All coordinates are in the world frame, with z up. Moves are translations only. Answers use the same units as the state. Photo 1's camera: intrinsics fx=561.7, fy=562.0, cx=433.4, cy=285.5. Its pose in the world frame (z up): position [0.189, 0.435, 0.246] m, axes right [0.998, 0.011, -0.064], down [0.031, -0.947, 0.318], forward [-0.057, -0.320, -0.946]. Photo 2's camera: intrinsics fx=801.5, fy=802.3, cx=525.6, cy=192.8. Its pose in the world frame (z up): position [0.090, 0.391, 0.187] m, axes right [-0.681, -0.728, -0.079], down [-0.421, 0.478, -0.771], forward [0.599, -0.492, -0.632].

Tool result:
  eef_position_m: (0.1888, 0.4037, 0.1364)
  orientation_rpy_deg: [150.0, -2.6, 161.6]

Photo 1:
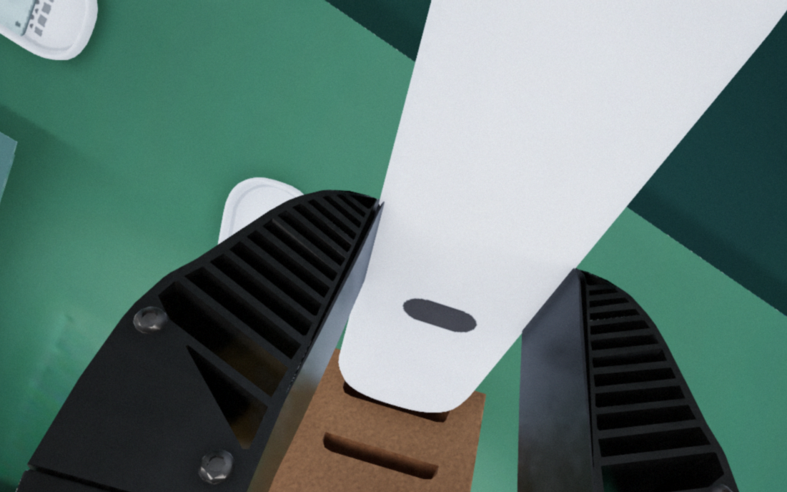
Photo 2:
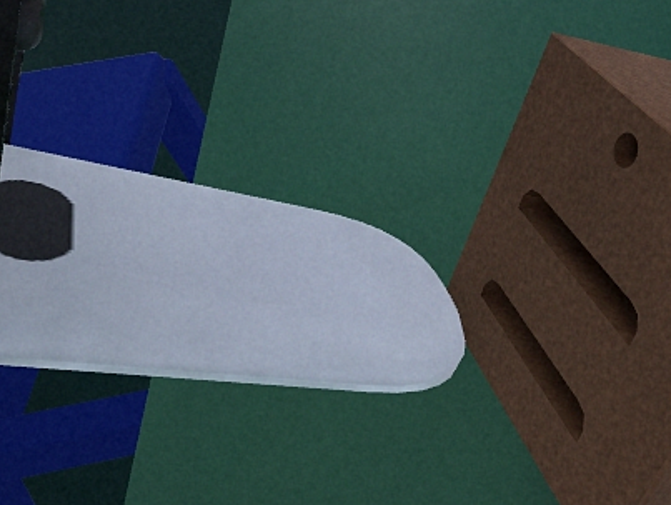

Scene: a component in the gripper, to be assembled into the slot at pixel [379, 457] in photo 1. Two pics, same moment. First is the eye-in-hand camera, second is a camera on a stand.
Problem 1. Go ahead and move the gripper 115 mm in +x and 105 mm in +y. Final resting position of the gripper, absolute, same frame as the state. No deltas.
(0.3038, 0.5087, 0.1364)
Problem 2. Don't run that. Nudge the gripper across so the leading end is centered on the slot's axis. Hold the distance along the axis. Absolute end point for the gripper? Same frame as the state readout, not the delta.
(0.1893, 0.3990, 0.1443)
